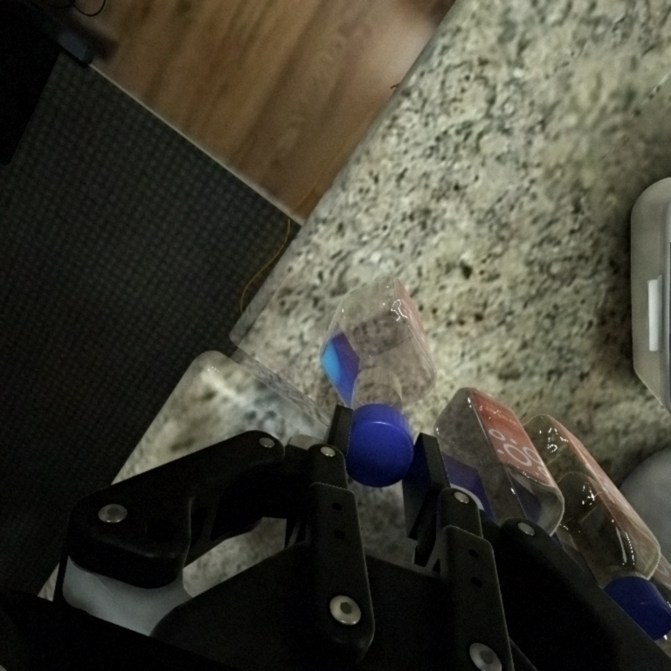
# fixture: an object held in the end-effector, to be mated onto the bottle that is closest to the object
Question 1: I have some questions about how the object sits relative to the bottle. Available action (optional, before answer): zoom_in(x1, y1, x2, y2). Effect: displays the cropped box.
zoom_in(320, 350, 450, 480)
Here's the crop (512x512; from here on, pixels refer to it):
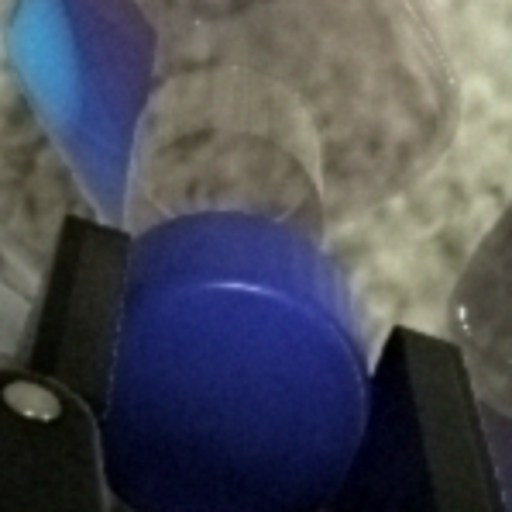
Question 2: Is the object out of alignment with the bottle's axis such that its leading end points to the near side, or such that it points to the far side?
Far side
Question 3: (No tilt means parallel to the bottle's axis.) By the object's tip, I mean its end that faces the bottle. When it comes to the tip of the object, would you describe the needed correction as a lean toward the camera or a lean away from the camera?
Toward
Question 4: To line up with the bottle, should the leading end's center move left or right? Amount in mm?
0.6 mm left
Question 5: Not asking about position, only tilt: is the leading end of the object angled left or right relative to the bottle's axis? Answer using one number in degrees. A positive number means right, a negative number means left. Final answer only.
-1
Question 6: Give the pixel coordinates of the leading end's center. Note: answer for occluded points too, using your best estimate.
(222, 343)
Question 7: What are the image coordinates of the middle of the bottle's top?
(221, 222)
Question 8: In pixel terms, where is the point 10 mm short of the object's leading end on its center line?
(223, 384)
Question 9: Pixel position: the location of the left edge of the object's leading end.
(82, 335)
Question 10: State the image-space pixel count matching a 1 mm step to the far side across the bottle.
7.1
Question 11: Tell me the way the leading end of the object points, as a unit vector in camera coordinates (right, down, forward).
[0.09, -0.20, 0.98]
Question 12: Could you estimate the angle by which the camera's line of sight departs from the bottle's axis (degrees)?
27
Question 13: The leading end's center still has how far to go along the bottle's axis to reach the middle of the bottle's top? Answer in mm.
29.1 mm
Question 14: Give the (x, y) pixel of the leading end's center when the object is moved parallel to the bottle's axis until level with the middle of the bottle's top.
(227, 220)
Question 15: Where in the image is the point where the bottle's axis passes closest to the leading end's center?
(216, 345)
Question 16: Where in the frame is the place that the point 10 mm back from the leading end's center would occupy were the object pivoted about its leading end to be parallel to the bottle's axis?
(221, 394)
